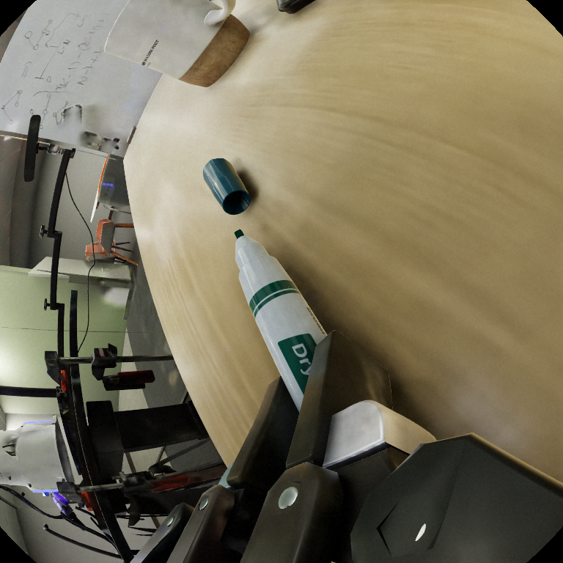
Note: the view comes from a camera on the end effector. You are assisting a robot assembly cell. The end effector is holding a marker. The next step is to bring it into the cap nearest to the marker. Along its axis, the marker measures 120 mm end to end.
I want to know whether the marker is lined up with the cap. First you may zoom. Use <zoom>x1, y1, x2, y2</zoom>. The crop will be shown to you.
<zoom>170, 160, 280, 270</zoom>
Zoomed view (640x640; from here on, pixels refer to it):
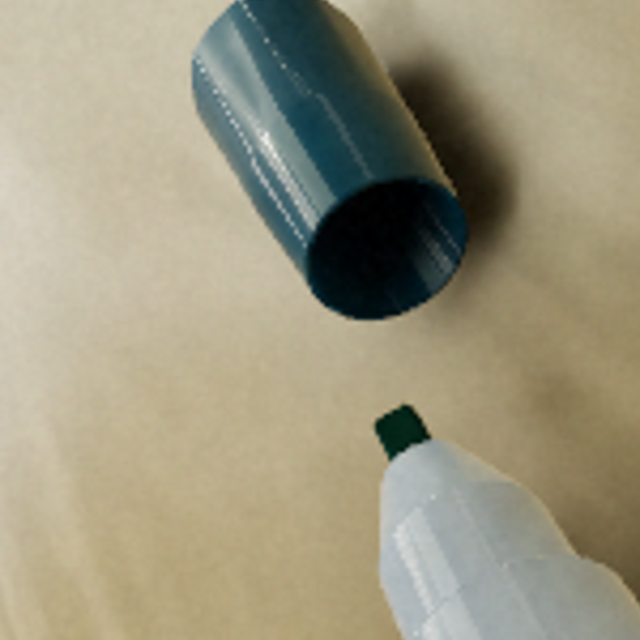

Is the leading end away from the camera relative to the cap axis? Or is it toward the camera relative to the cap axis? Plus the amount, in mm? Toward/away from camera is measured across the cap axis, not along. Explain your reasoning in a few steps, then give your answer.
Leading end at (396, 418), cap at (388, 250)
Gap along the axis ≈ 15.8 mm
Pushed straight in, it lands at (333, 302)
Its miss has a component of 17.5 px away from the camera
Scale that way ≈ 9.68 px/mm
Offset = 17.5 / 9.68 = 1.8 mm
Answer: 1.8 mm away
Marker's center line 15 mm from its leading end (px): (467, 553)
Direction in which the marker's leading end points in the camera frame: [-0.43, -0.72, 0.54]
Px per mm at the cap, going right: 12.6
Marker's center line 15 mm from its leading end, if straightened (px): (470, 554)
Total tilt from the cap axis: 1°
